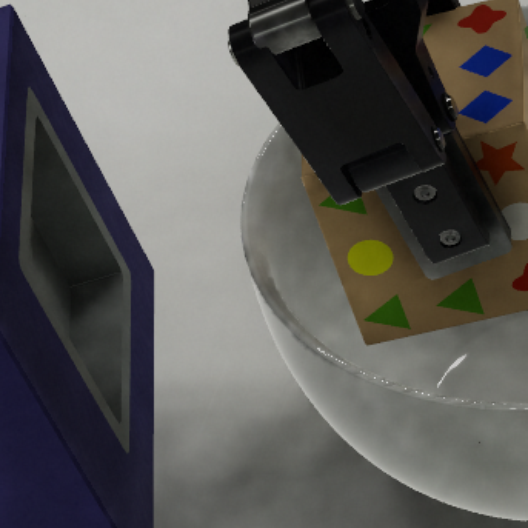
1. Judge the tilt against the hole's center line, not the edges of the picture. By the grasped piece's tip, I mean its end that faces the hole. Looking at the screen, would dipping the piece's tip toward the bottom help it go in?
Yes

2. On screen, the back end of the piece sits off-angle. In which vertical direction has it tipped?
Down

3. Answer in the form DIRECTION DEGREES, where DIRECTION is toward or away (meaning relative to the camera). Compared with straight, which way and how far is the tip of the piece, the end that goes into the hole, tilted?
toward 2

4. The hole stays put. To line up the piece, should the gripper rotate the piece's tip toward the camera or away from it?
Rotate the tip 2° away from the camera.

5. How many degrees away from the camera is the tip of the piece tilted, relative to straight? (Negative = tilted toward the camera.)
-2°
